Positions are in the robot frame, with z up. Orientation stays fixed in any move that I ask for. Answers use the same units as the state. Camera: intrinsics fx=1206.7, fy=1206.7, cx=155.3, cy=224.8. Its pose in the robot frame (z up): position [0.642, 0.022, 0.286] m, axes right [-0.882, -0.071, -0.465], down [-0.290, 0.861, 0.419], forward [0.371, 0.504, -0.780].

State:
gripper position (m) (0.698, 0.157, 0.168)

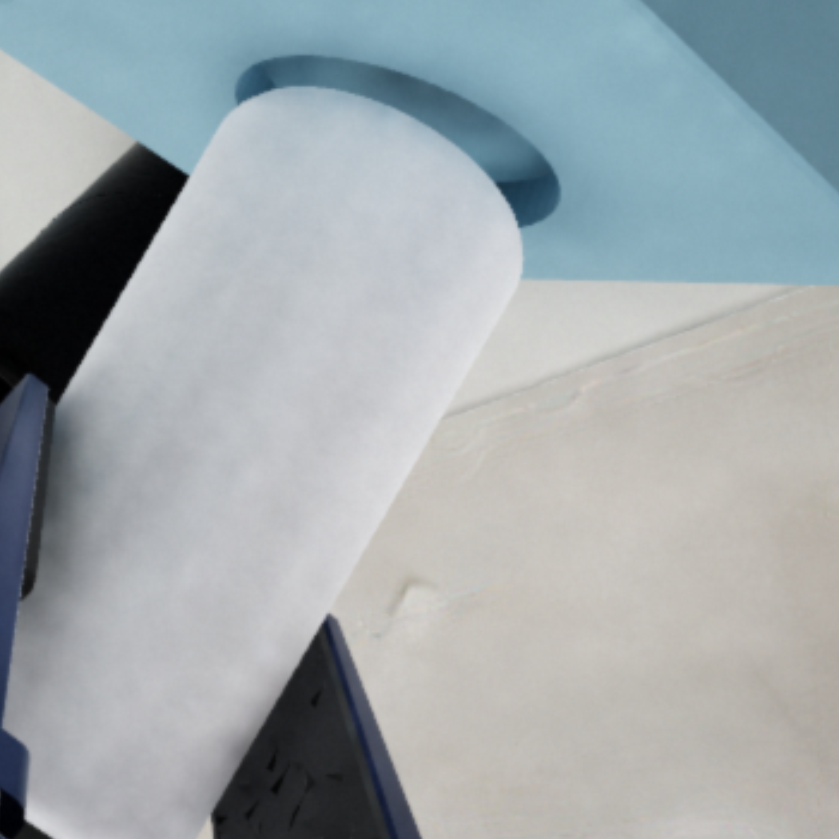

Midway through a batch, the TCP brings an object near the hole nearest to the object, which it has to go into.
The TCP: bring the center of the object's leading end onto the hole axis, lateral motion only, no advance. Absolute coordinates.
(0.698, 0.157, 0.168)
